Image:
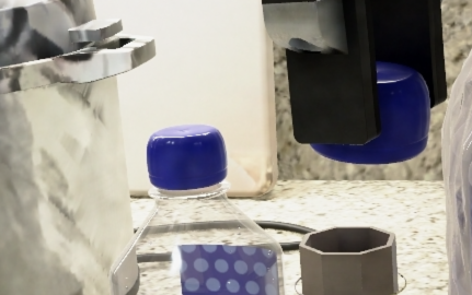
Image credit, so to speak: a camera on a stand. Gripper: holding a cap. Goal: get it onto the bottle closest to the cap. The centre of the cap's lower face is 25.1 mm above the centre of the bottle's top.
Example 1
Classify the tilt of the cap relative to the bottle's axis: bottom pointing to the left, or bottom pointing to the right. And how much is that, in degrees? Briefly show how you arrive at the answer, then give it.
Bottom at (367, 146)
10 mm back along its center line: (368, 110)
If it were straight, that would be at (365, 109)
The difference has a component of 3.2 px to the right
At about 3.84 px/mm, that's 3.2 / 3.84 = 0.8 mm
Its rear end leans asin(0.8 / 10) = 5° that way, so its bottom points to the left
So: 5 degrees left
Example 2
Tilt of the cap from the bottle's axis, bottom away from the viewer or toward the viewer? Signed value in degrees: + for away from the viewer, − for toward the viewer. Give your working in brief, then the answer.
Bottom at (367, 146)
10 mm back along its center line: (368, 110)
If it were straight, that would be at (365, 109)
The difference has a component of 0.7 px toward the viewer
At about 0.76 px/mm, that's 0.7 / 0.76 = 0.9 mm
Its rear end leans asin(0.9 / 10) = 5° that way, so its bottom points away from the viewer
So: 5
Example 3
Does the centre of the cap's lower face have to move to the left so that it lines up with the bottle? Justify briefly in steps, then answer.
Bottom at (367, 146), bottle at (347, 239)
Gap along the axis ≈ 25.1 mm
Pushed straight on, it lands at (372, 235)
Its miss has a component of 25.1 px to the right
Scale that way ≈ 3.73 px/mm
Offset = 25.1 / 3.73 = 6.7 mm
So: Yes
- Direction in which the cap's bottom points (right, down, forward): [0.03, 0.94, 0.33]
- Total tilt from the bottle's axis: 7 degrees
